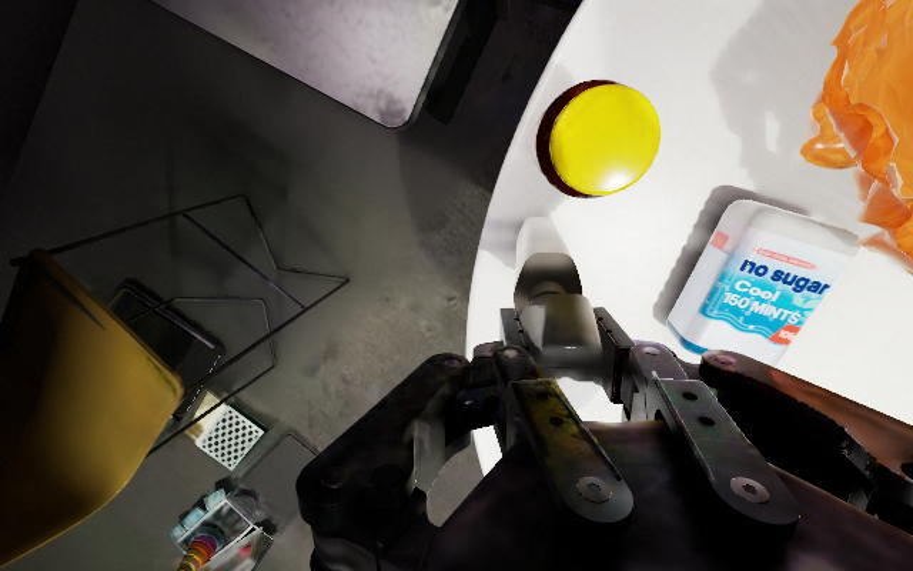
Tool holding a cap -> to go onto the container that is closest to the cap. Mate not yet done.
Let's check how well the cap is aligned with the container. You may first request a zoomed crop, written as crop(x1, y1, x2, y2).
crop(460, 230, 630, 400)
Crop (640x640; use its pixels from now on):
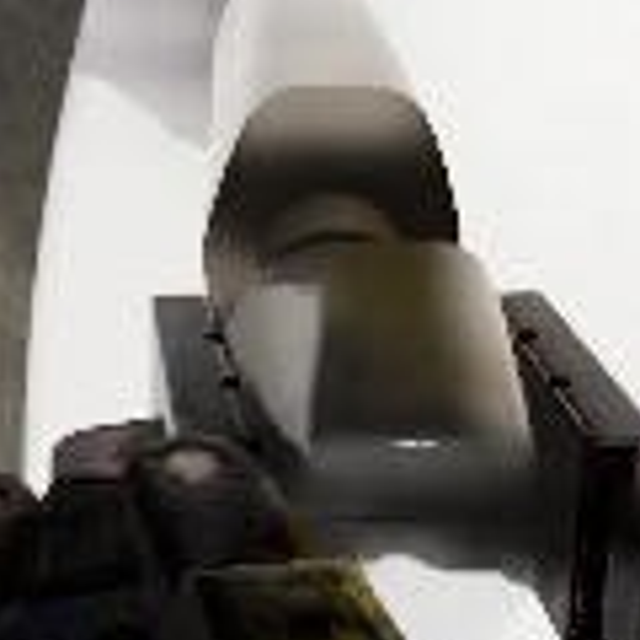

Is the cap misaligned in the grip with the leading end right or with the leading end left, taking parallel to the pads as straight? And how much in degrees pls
0°

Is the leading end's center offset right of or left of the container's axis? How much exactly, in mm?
Left, 0.4 mm

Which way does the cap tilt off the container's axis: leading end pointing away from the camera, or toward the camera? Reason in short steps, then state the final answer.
If it were straight, the cap would be seen about 27° from end-on
It's seen about 53° from end-on
Its tail end leans 53 - 27 = 26° away from the camera, so its leading end points toward the camera
Final answer: Toward

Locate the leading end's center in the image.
(352, 386)

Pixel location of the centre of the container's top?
(340, 300)

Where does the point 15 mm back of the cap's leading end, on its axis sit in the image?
(377, 506)

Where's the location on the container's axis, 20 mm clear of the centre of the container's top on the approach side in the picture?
(354, 375)

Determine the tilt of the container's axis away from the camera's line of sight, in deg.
24°

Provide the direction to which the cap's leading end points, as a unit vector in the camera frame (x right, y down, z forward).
[0.01, -0.71, 0.70]

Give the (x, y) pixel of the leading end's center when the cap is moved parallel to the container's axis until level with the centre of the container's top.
(339, 315)

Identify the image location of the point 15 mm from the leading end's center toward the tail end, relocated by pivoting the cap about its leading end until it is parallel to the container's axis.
(365, 455)
